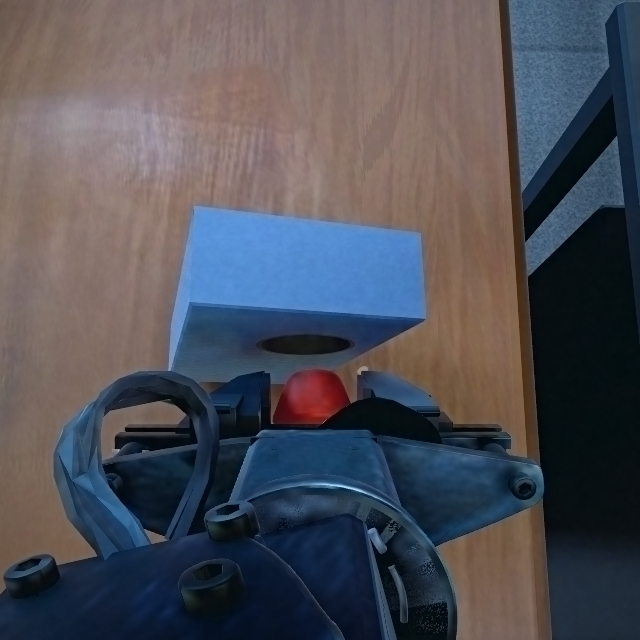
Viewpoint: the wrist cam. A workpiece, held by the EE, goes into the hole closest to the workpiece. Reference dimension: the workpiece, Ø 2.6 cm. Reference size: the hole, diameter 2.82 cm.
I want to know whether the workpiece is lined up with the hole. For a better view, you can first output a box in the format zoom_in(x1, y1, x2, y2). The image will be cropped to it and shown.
zoom_in(200, 280, 400, 480)
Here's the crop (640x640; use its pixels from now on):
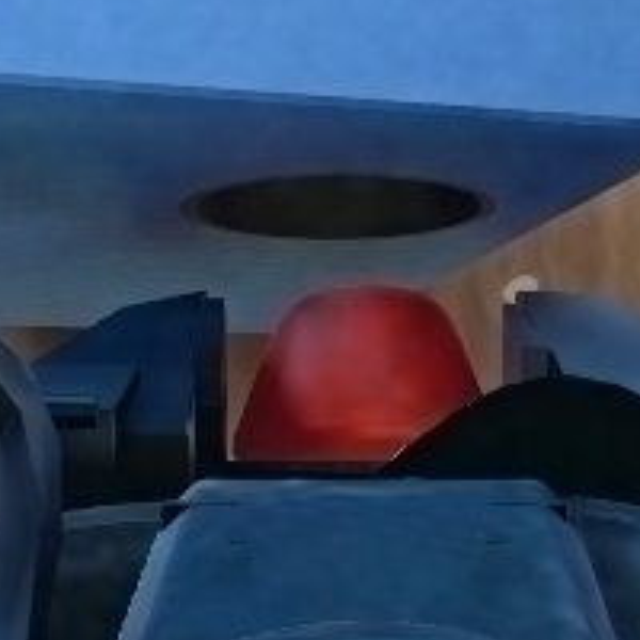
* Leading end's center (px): (365, 293)
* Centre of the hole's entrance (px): (337, 210)
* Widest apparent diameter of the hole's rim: 290 px
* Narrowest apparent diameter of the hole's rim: 62 px
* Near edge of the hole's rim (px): (336, 176)
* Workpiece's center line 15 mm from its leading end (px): (365, 443)
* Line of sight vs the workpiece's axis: 75 deg
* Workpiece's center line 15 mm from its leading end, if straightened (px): (366, 444)
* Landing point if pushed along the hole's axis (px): (364, 226)

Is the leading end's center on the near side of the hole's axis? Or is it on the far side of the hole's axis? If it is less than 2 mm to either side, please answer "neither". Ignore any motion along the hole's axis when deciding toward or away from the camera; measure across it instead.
Far side

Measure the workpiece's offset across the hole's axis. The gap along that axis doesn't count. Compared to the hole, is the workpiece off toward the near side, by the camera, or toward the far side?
Toward the far side, 7.7 mm.

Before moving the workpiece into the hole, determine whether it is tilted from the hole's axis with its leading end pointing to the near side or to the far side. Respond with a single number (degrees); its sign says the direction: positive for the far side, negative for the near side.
5

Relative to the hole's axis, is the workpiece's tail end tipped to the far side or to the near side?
Near side

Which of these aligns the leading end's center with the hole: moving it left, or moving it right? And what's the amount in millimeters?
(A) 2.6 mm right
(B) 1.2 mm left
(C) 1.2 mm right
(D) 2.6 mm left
D

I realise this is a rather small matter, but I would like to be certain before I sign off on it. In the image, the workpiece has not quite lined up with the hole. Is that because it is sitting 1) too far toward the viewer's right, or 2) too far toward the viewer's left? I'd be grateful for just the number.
1
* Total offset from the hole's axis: 8.2 mm
